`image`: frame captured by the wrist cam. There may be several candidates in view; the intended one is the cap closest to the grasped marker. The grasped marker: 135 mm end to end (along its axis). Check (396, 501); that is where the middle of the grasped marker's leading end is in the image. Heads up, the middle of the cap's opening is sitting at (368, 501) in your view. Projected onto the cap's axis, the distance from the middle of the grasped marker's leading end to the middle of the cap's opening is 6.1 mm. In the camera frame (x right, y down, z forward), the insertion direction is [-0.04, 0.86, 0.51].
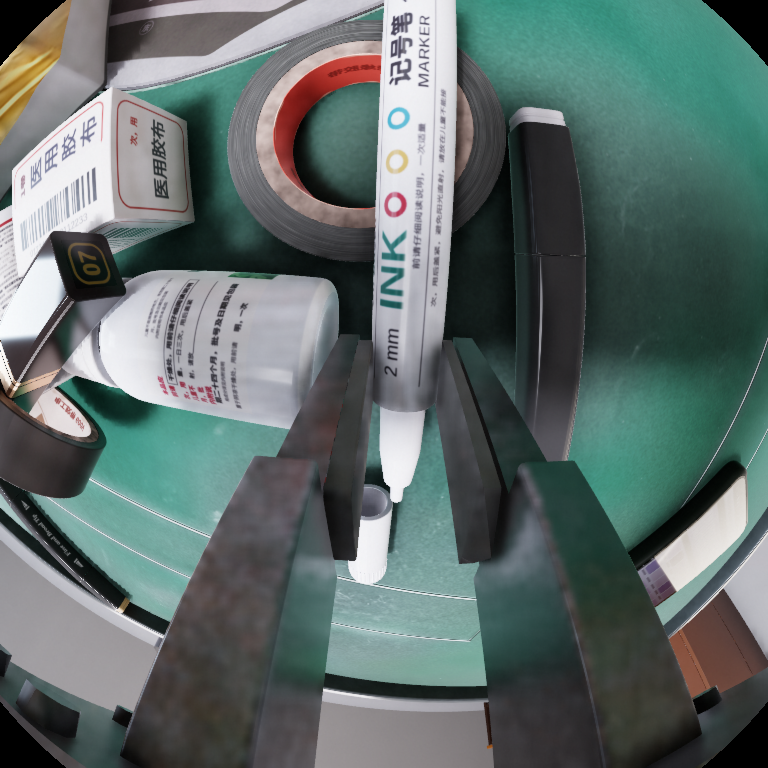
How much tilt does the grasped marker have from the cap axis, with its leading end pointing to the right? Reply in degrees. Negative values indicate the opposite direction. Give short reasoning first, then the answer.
Leading end at (396, 501)
50 mm back along its center line: (408, 319)
If it were straight, that would be at (411, 327)
The difference has a component of 1.8 px to the left
At about 5.03 px/mm, that's 1.8 / 5.03 = 0.4 mm
Its rear end leans asin(0.4 / 50) = 0° that way
Answer: 0
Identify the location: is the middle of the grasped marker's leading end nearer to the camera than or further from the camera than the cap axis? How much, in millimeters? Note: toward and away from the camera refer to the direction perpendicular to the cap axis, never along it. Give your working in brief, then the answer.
Leading end at (396, 501), cap at (368, 501)
Gap along the axis ≈ 6.1 mm
Pushed straight in, it lands at (394, 514)
Its miss has a component of 11.5 px nearer to the camera
Scale that way ≈ 2.62 px/mm
Offset = 11.5 / 2.62 = 4.4 mm
Answer: Nearer, 4.4 mm
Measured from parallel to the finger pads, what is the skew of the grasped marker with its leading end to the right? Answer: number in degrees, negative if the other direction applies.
-1
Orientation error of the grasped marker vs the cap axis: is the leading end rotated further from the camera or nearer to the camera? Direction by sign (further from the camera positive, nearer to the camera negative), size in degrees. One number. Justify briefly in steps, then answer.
Leading end at (396, 501)
50 mm back along its center line: (408, 319)
If it were straight, that would be at (411, 327)
The difference has a component of 8.4 px further from the camera
At about 1.75 px/mm, that's 8.4 / 1.75 = 4.8 mm
Its rear end leans asin(4.8 / 50) = 6° that way, so its leading end points nearer to the camera
Answer: -6
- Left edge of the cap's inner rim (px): (349, 500)
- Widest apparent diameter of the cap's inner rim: 38 px
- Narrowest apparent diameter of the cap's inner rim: 28 px
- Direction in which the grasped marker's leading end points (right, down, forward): [-0.03, 0.91, 0.42]
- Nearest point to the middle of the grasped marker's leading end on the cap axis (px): (368, 488)
